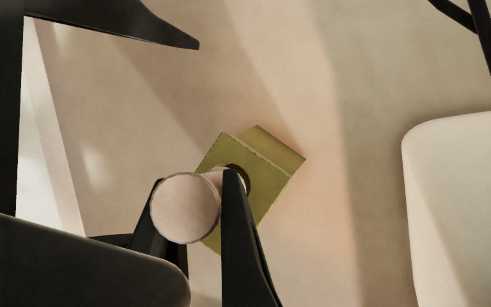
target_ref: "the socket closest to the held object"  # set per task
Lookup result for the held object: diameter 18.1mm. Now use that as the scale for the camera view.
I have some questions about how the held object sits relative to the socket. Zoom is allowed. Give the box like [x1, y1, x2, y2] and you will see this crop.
[150, 140, 280, 270]
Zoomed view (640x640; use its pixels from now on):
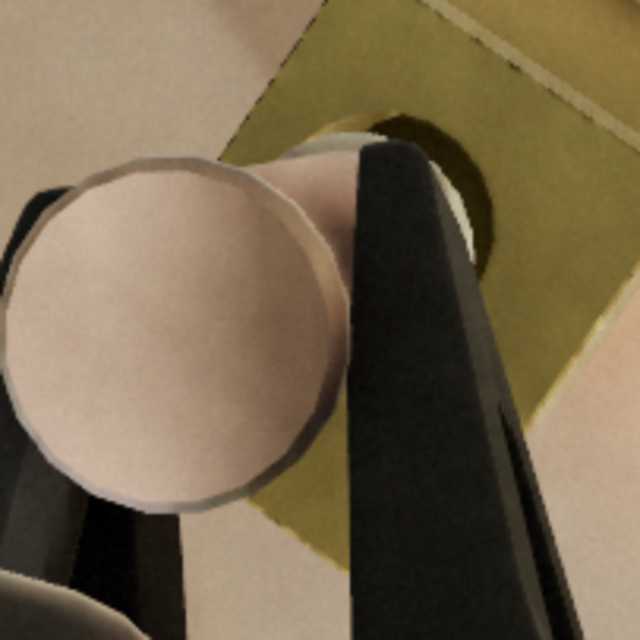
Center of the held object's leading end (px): [355, 253]
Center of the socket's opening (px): [380, 225]
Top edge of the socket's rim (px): [381, 110]
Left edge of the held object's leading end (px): [236, 252]
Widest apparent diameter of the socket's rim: 229 px
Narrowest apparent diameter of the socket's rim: 222 px
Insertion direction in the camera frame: [0.12, 0.02, 0.99]
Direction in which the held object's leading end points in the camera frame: [0.13, 0.01, 0.99]
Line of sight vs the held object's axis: 11.4 degrees
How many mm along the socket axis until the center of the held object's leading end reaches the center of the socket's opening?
Can't tell exactly when looking along the axis: about 27 to 47 mm. A side view would settle it.
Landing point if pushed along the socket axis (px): [415, 230]
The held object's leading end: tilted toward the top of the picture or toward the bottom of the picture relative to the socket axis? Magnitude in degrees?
Up, 0.9 degrees
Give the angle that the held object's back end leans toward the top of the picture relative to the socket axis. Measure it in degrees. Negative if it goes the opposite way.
-0.9
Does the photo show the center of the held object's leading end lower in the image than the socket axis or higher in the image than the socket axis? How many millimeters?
0 mm
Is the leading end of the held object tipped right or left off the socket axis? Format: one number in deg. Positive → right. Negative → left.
0.4
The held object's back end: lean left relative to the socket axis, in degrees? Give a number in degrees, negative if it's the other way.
0.4
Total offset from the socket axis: 3 mm
